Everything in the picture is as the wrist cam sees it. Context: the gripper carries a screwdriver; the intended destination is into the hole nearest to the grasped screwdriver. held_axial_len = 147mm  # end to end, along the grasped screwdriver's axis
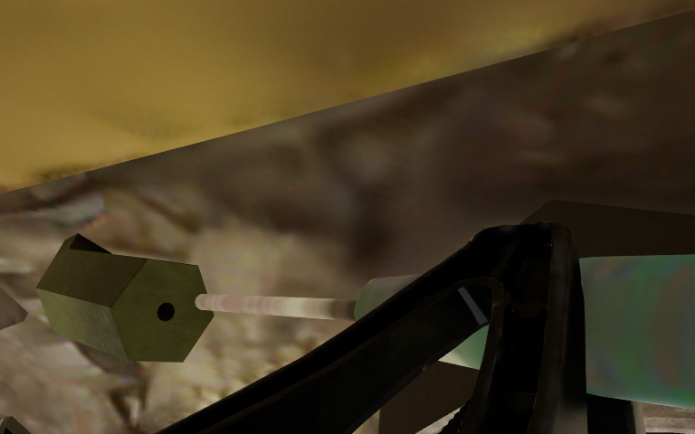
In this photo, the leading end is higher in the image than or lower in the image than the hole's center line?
higher

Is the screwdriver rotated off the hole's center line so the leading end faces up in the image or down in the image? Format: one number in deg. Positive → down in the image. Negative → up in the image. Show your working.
Leading end at (199, 301)
50 mm back along its center line: (334, 309)
If it were straight, that would be at (338, 329)
The difference has a component of 18.5 px up in the image
At about 5.37 px/mm, that's 18.5 / 5.37 = 3.4 mm
Its back end leans asin(3.4 / 50) = 4° that way, so its leading end points down in the image
Answer: +4

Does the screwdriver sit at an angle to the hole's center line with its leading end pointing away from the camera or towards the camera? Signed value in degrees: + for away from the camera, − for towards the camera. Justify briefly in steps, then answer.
If it were straight, the screwdriver would be seen about 32° from end-on
It's seen about 30° from end-on
Its back end leans 32 - 30 = 2° towards the camera, so its leading end points away from the camera
Answer: +2

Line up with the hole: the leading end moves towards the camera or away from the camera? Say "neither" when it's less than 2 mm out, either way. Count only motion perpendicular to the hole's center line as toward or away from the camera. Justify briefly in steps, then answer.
Leading end at (199, 301), hole at (166, 311)
Gap along the axis ≈ 8.6 mm
Pushed straight in, it lands at (181, 298)
Its miss has a component of 11.2 px away from the camera
Scale that way ≈ 3.52 px/mm
Offset = 11.2 / 3.52 = 3.2 mm
Answer: towards
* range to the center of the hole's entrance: 16.7 cm
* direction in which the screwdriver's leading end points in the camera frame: [-0.68, 0.07, 0.73]
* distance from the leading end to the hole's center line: 5.3 mm
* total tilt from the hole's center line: 5°
